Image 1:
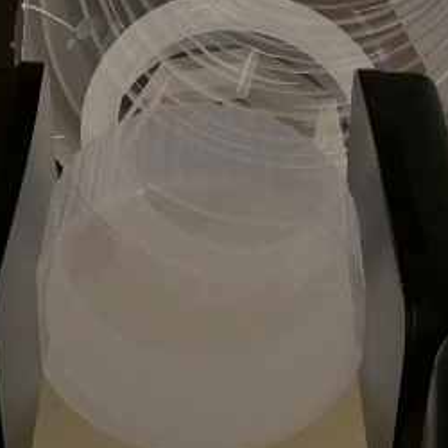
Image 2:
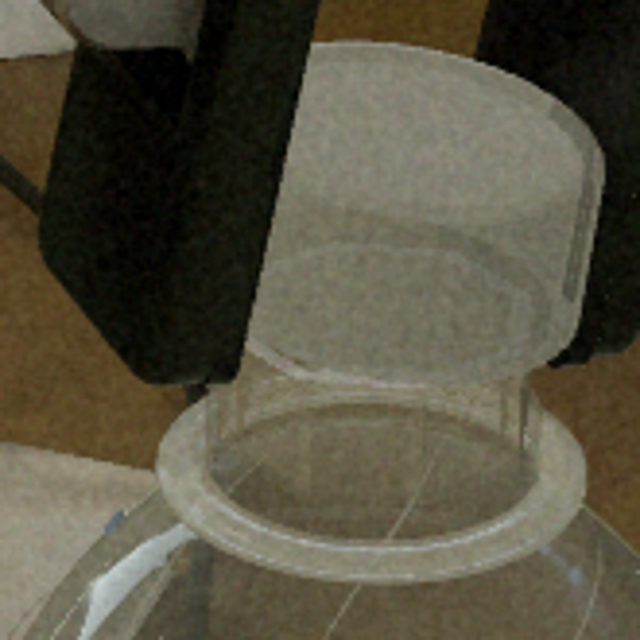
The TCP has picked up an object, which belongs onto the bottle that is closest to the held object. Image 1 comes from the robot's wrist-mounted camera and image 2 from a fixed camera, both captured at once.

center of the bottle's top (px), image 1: (218, 200)
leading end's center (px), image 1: (201, 244)
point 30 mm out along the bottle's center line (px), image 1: (164, 381)
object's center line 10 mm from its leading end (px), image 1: (198, 306)
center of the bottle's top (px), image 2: (376, 314)
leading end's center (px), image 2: (381, 288)
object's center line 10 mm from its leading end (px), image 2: (404, 167)
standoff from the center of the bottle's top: 3.7 mm
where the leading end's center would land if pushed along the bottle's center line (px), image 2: (380, 333)
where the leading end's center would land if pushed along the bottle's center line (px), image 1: (207, 226)
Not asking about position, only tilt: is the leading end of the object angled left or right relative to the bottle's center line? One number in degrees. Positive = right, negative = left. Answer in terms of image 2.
-8
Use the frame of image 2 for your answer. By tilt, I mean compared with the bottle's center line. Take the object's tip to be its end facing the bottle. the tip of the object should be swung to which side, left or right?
right
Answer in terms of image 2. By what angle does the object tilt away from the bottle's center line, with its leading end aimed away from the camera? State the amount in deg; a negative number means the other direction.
0
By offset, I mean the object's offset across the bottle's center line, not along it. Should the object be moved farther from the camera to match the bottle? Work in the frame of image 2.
Yes
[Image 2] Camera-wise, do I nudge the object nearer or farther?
farther
